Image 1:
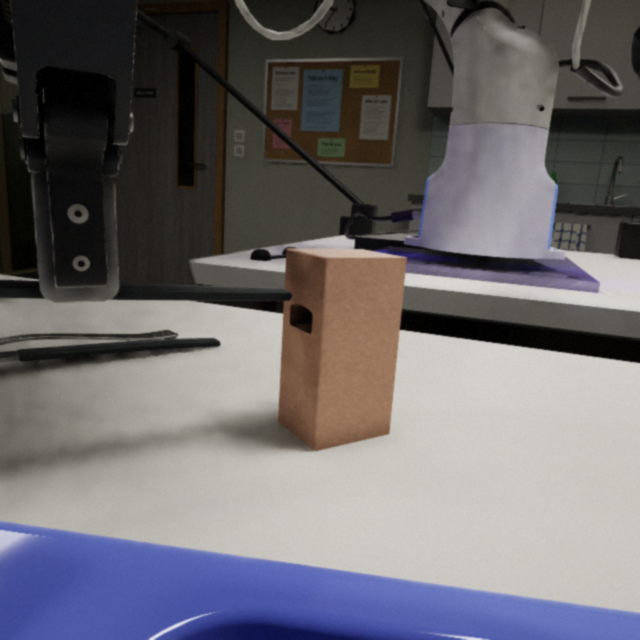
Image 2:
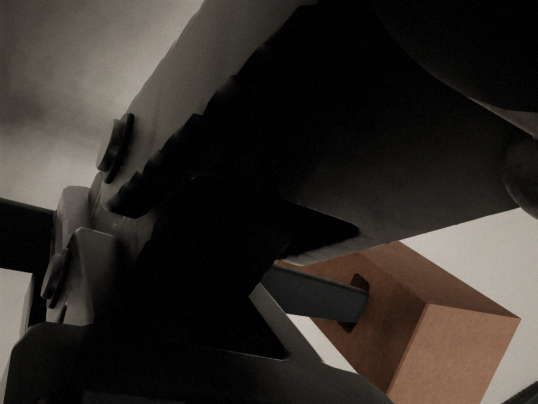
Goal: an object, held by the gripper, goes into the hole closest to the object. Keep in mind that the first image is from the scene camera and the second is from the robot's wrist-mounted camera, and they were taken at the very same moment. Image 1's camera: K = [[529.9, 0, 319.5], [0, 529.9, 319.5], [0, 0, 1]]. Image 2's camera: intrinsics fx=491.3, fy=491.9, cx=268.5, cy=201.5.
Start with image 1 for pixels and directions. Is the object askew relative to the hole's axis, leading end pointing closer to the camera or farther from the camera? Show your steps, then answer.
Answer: If it were straight, the object would be seen about 61° from end-on
It's seen about 65° from end-on
Its rear end leans 65 - 61 = 4° farther from the camera, so its leading end points closer to the camera
Answer: Closer
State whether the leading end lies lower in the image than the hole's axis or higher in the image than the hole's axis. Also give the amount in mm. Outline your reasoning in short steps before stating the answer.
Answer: Leading end at x=288, y=293, hole at x=300, y=317
Gap along the axis ≈ 4.3 mm
Pushed straight in, it lands at x=297, y=293
Its miss has a component of 24.1 px up in the image
Scale that way ≈ 2.55 px/mm
Offset = 24.1 / 2.55 = 9.5 mm
Answer: Higher, 9.5 mm
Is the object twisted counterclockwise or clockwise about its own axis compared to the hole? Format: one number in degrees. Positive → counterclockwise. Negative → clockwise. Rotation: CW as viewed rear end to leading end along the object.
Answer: -1
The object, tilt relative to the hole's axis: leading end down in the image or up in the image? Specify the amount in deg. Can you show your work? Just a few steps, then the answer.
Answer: Leading end at x=288, y=293
50 mm back along its center line: x=156, y=290
If it were straight, that would be at x=158, y=299
The difference has a component of 9.3 px up in the image
At about 2.93 px/mm, that's 9.3 / 2.93 = 3.2 mm
Its rear end leans asin(3.2 / 50) = 4° that way, so its leading end points down in the image
Answer: Down, 4°
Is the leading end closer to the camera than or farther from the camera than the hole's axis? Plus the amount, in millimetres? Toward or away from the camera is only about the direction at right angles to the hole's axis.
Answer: Farther, 1.3 mm
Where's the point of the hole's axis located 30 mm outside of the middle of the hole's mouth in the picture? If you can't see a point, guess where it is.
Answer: x=229, y=322
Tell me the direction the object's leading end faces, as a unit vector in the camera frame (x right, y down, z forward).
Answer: [0.88, 0.00, 0.48]
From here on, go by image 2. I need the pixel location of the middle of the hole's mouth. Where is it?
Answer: x=353, y=303
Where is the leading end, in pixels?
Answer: x=362, y=307
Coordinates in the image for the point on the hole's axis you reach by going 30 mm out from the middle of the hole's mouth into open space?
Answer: x=268, y=291
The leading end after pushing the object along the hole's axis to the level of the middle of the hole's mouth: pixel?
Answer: x=374, y=309
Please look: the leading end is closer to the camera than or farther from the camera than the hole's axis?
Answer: Closer
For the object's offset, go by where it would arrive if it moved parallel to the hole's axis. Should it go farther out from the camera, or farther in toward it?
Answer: Farther out from the camera, 9.5 mm.
